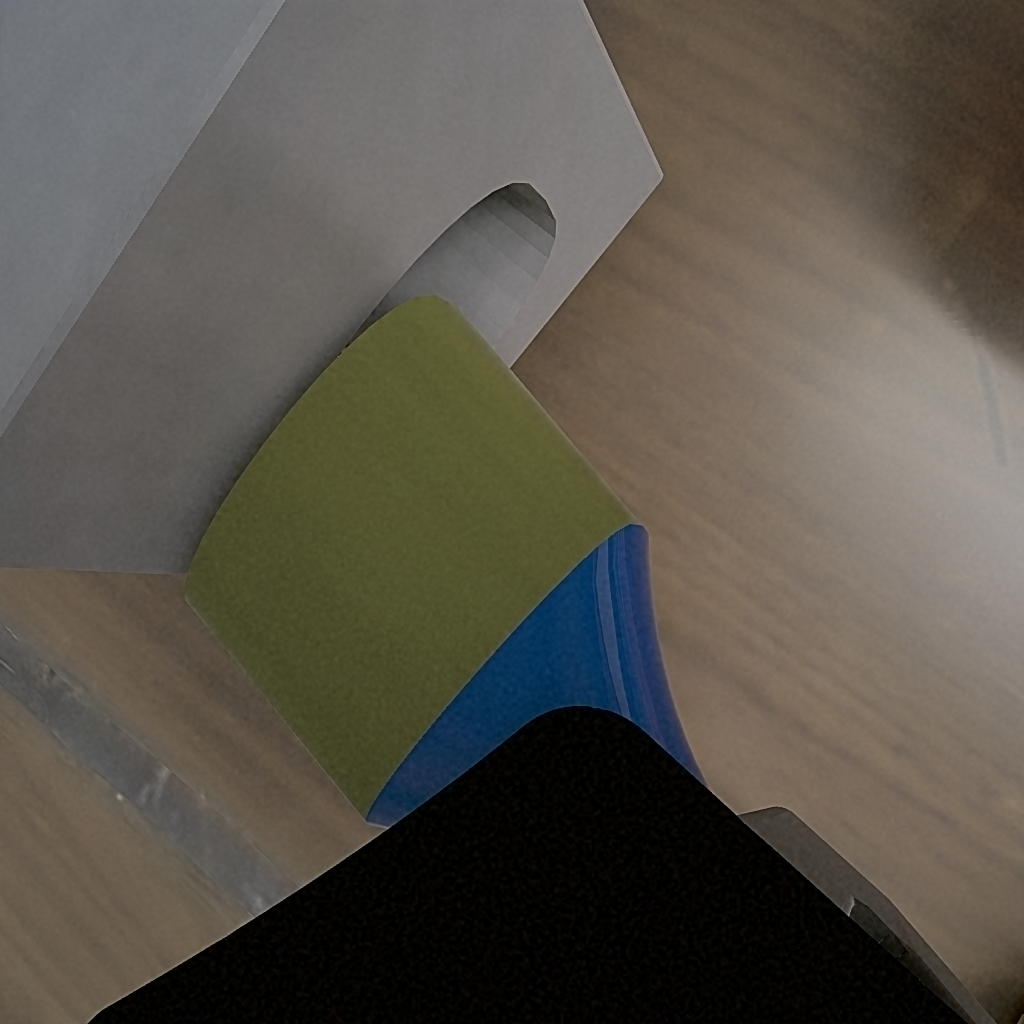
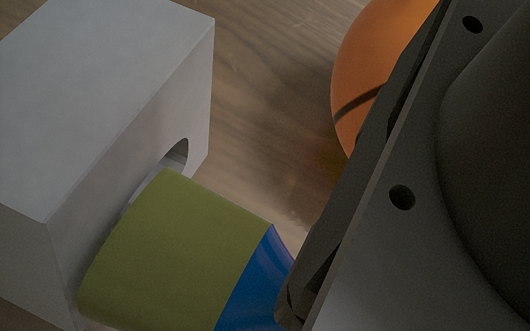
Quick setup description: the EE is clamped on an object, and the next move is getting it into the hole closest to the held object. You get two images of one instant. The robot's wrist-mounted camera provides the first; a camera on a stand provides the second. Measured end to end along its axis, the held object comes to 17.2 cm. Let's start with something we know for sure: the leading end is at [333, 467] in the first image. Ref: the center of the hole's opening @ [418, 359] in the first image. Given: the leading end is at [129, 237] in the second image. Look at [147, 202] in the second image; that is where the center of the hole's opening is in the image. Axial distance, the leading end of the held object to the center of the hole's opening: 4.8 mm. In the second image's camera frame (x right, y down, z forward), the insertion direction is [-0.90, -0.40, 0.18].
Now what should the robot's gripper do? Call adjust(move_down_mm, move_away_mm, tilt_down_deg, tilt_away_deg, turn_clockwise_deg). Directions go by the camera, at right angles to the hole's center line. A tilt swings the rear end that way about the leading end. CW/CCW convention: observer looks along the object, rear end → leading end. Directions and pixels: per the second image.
adjust(-12.5, 14.1, 2, 2, 0)

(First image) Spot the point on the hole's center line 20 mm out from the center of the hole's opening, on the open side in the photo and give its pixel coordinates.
[510, 447]

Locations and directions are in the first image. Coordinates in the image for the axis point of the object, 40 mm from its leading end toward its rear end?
[528, 683]

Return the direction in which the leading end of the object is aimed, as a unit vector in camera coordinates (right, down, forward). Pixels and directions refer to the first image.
[-0.65, -0.63, 0.42]

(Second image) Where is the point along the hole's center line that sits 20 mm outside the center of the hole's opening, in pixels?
[200, 227]

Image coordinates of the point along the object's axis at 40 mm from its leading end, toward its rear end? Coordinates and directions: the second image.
[248, 289]

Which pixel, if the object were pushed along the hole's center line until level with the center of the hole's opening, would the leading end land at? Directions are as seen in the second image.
[116, 231]

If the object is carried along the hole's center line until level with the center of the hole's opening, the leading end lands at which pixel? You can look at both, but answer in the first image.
[314, 445]
